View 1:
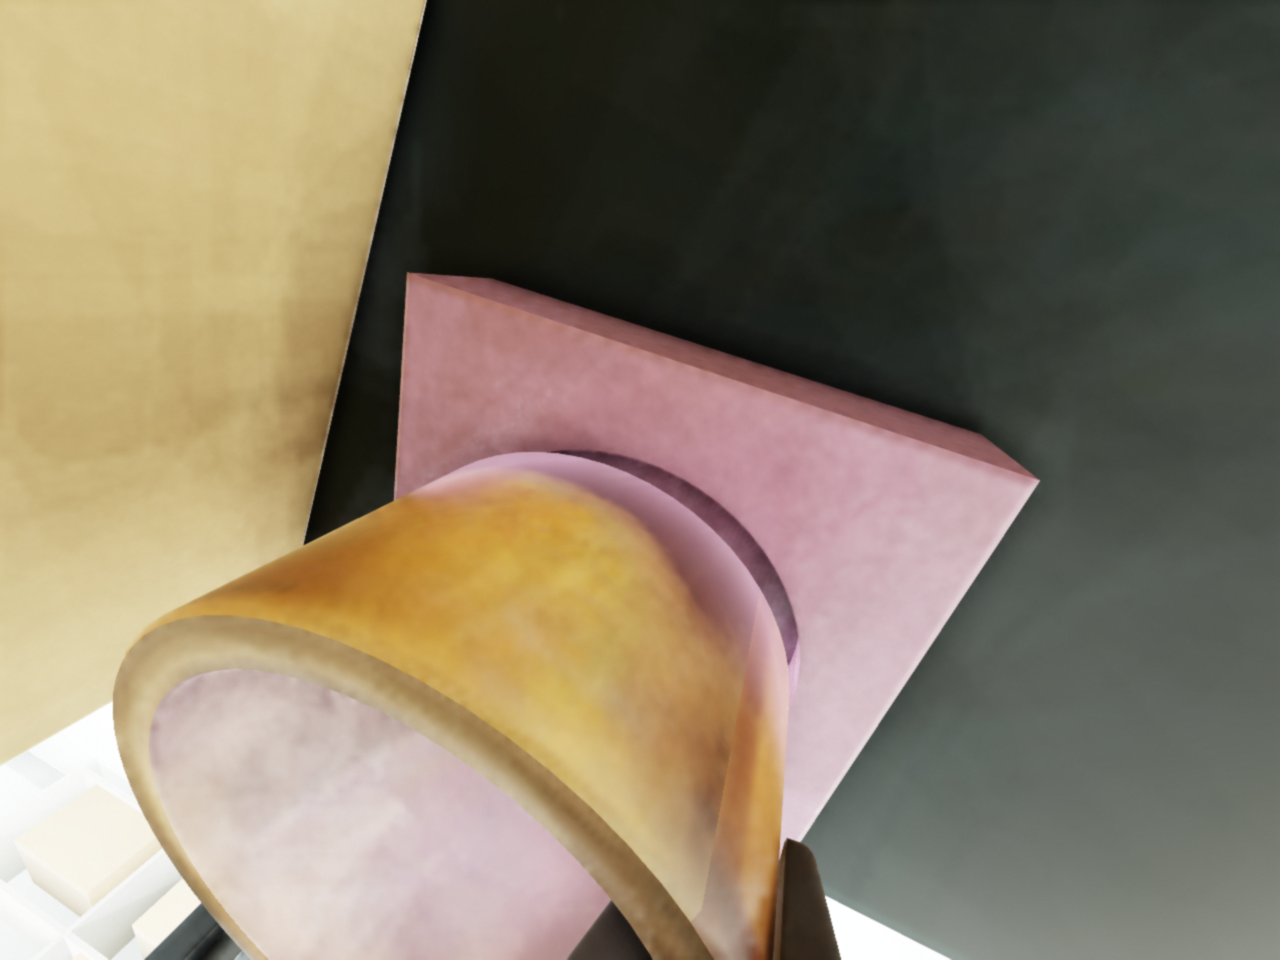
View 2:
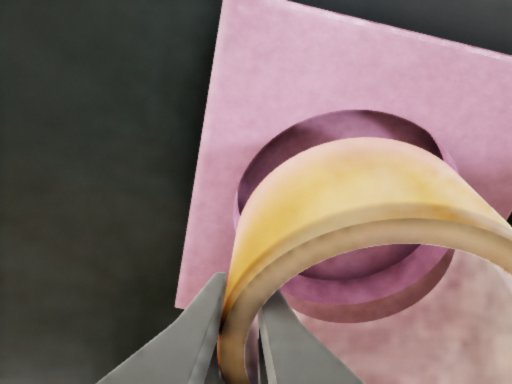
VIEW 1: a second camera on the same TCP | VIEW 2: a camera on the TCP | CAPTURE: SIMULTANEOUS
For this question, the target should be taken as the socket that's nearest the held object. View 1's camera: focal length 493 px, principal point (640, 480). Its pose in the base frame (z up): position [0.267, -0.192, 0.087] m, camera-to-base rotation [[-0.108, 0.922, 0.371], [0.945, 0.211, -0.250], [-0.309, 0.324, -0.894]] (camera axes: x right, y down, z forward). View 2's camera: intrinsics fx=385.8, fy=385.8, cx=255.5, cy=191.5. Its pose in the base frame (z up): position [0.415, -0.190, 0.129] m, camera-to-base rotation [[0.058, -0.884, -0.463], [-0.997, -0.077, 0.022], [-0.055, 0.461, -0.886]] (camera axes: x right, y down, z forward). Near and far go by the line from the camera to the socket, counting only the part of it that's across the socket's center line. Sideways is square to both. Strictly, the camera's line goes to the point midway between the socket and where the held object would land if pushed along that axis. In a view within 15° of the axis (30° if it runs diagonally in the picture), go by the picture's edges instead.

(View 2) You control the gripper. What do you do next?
Shift the held object 4 mm closer to the camera. Then guide it straight in.
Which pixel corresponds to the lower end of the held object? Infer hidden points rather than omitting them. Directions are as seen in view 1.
(569, 653)
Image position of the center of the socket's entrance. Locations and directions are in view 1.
(600, 632)
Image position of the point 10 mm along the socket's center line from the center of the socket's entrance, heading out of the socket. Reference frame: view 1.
(581, 662)
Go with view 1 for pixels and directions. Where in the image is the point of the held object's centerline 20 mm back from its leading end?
(515, 733)
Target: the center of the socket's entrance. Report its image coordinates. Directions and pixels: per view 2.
(345, 220)
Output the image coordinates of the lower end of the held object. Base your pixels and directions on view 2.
(353, 249)
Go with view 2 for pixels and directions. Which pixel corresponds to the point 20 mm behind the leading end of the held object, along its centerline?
(364, 287)
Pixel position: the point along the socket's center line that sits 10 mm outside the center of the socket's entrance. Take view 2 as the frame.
(349, 234)
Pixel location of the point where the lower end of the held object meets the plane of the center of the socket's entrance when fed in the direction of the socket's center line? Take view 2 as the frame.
(347, 229)
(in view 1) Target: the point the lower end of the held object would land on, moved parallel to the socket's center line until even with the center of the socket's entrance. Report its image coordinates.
(595, 615)
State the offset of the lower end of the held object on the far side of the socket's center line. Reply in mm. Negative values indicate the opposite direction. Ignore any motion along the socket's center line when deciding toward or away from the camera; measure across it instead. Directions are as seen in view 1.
-3
